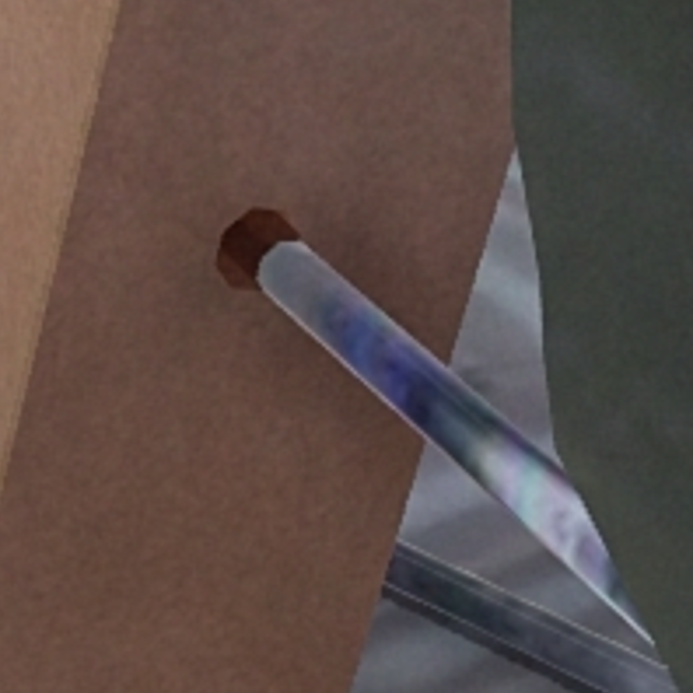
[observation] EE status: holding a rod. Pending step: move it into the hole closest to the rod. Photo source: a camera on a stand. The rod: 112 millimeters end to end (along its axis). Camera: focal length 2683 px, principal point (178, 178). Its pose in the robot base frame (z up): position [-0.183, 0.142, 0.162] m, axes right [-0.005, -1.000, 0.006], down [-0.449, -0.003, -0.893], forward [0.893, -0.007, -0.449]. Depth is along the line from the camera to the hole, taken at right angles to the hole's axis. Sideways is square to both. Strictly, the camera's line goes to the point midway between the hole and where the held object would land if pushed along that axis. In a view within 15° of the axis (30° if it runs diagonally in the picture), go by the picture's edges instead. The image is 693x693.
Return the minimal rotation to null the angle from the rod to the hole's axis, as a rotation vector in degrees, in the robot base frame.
[-1, 3, -5]
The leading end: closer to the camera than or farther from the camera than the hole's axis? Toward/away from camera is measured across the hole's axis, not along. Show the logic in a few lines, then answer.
Leading end at (283, 267), hole at (257, 249)
Gap along the axis ≈ 1.6 mm
Pushed straight in, it lands at (273, 258)
Its miss has a component of 17.8 px farther from the camera
Scale that way ≈ 10.3 px/mm
Offset = 17.8 / 10.3 = 1.7 mm
=> Farther
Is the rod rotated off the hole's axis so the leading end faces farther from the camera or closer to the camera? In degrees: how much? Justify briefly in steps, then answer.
Leading end at (283, 267)
30 mm back along its center line: (517, 474)
If it were straight, that would be at (487, 463)
The difference has a component of 30.2 px farther from the camera
At about 10.64 px/mm, that's 30.2 / 10.64 = 2.8 mm
Its tail end leans asin(2.8 / 30) = 5° that way, so its leading end points closer to the camera
=> 5° closer
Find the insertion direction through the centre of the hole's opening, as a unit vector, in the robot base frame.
[0.91, 0.42, 0.00]
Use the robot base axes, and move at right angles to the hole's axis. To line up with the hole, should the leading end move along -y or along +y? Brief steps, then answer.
Move down in the image ≈ 0.3 mm, along [-0.32, 0.69, -0.65]
Move farther from the camera ≈ -1.7 mm, along [0.27, -0.59, -0.76]
y: 0.3 × 0.69 + -1.7 × -0.59 = 1.2 mm
=> +y
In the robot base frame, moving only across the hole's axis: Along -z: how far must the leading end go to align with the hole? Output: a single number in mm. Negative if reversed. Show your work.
Move down in the image ≈ 0.3 mm, along [-0.32, 0.69, -0.65]
Move farther from the camera ≈ -1.7 mm, along [0.27, -0.59, -0.76]
z: 0.3 × -0.65 + -1.7 × -0.76 = 1.1 mm
=> -1.1
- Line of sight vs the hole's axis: 38°
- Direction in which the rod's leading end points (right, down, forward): [-0.50, -0.44, 0.75]
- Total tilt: 6°
